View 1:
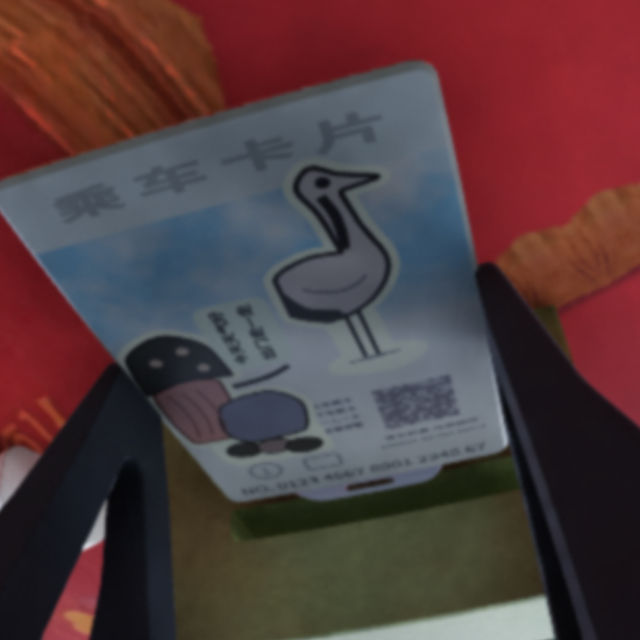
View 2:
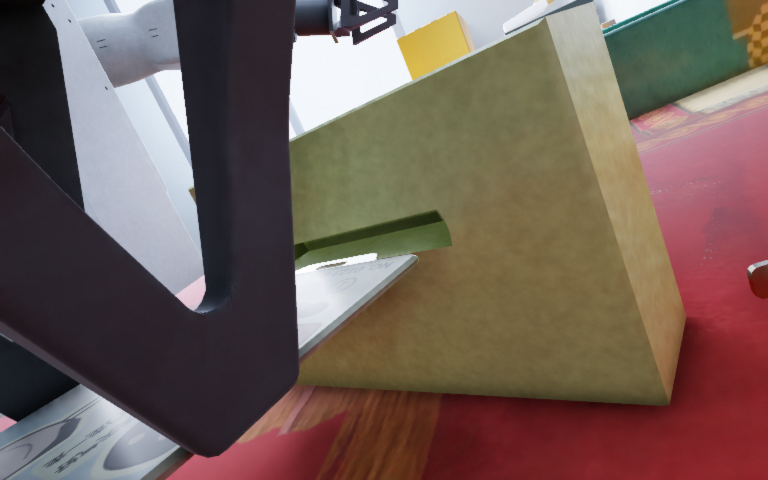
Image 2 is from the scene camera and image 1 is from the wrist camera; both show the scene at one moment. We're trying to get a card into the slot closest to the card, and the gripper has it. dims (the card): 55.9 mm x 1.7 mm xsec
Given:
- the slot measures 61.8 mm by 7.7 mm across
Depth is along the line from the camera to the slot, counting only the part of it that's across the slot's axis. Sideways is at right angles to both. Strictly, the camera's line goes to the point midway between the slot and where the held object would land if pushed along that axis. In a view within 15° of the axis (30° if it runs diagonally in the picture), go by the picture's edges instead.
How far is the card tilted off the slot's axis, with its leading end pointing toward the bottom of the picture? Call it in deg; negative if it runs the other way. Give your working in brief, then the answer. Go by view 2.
Leading end at (341, 260)
50 mm back along its center line: (140, 398)
If it were straight, that would be at (144, 406)
The difference has a component of 9.5 px toward the top of the picture
At about 6.44 px/mm, that's 9.5 / 6.44 = 1.5 mm
Its rear end leans asin(1.5 / 50) = 2° that way, so its leading end points toward the bottom of the picture
=> 2
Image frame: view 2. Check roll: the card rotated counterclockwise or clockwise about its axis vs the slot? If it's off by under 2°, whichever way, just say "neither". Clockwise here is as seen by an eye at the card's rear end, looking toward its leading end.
neither
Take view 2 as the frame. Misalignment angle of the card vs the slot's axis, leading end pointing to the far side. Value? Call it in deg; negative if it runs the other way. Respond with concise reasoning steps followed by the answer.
Leading end at (341, 260)
50 mm back along its center line: (140, 398)
If it were straight, that would be at (144, 406)
The difference has a component of 1.7 px to the near side
At about 1.97 px/mm, that's 1.7 / 1.97 = 0.9 mm
Its rear end leans asin(0.9 / 50) = 1° that way, so its leading end points to the far side
=> 1
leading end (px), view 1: (373, 490)
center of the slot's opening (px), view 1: (376, 501)
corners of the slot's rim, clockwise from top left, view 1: (230, 510), (525, 452), (533, 486), (230, 542)
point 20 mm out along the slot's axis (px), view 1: (354, 452)
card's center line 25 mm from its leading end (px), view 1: (344, 431)
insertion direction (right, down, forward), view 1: [0.30, 0.66, 0.69]
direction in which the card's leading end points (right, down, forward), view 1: [0.30, 0.63, 0.71]
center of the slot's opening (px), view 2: (336, 250)
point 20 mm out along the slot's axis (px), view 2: (274, 295)
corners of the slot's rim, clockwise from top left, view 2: (253, 254), (440, 208), (454, 245), (266, 279)
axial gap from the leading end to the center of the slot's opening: 0.3 mm
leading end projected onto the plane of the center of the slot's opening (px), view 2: (341, 259)
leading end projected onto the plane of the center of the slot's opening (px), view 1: (374, 491)
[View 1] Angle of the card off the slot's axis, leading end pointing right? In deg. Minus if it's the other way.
1
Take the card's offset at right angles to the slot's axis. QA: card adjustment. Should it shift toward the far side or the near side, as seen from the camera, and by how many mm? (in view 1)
Near side, 2.4 mm
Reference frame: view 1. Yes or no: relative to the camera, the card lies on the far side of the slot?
Yes
